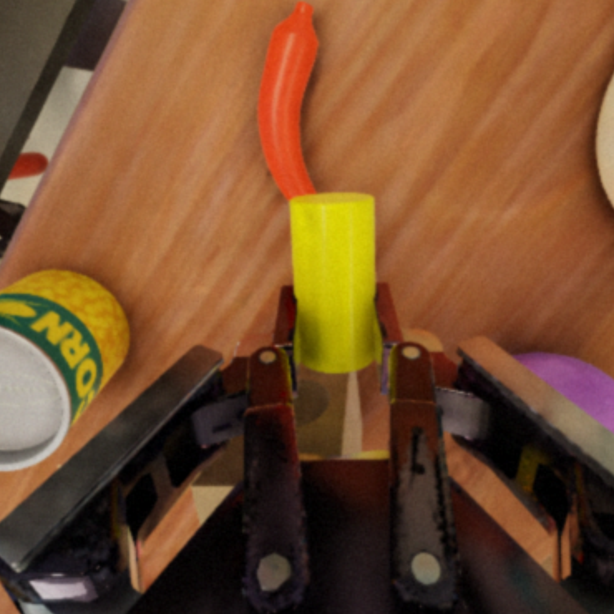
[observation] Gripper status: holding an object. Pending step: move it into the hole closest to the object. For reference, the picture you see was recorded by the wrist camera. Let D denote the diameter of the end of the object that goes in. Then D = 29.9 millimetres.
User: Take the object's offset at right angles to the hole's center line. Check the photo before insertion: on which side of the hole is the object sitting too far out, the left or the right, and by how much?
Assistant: The right, 20 mm

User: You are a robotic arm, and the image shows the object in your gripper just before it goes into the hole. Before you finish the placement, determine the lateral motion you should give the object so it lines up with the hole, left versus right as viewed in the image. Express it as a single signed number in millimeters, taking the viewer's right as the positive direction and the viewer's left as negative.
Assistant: -20 mm

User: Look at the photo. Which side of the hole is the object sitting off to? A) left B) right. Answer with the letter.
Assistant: B

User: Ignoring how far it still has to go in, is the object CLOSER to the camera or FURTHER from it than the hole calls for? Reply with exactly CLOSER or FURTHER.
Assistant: CLOSER

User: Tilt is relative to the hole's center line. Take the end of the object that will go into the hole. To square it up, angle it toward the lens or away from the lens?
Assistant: Away from the lens

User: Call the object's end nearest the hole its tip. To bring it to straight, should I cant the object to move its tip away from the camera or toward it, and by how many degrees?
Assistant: Tip away from the camera, 3°

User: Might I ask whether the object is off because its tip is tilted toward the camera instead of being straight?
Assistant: Yes

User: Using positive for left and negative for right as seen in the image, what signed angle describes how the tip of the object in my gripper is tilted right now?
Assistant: 5°

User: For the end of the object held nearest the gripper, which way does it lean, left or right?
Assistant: right

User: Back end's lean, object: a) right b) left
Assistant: a
